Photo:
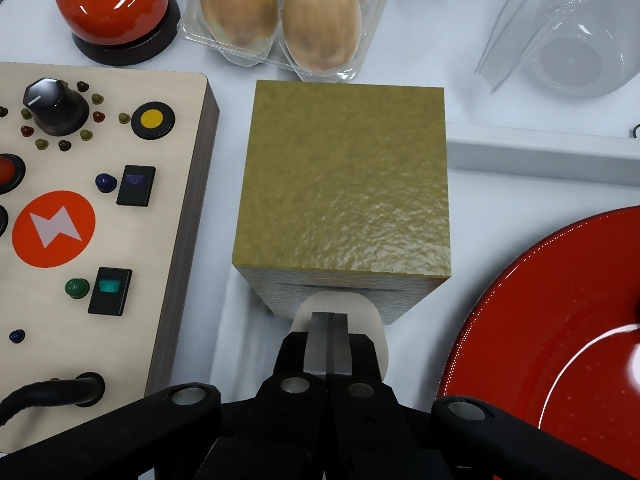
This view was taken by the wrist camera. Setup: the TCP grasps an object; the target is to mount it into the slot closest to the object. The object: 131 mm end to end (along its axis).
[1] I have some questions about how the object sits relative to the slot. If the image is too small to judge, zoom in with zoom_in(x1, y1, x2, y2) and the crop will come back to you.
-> zoom_in(250, 170, 460, 380)
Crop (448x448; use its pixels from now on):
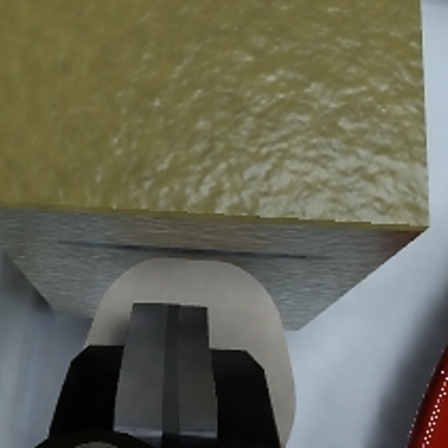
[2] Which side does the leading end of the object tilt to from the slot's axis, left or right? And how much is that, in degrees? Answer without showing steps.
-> right, 1°
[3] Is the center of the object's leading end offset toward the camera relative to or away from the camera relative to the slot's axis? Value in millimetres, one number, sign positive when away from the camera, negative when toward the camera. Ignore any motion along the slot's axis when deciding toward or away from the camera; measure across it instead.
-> 5.8
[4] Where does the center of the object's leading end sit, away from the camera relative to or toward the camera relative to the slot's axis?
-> away
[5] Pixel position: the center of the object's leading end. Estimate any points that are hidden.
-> [192, 260]
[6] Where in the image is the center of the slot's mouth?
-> [192, 251]
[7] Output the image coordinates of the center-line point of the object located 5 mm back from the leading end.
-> [190, 293]
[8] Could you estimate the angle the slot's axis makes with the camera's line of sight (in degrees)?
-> 78°
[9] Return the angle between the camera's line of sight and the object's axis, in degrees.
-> 78°
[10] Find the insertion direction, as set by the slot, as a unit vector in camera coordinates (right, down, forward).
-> [0.06, -0.95, 0.32]
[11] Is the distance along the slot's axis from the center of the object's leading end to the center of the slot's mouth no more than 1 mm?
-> yes
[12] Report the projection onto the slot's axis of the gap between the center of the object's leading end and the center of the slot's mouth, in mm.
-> 0.1 mm
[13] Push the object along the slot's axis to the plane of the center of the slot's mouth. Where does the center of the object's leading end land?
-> [192, 259]
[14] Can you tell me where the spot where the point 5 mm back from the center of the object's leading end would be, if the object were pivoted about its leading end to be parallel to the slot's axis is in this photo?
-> [190, 293]
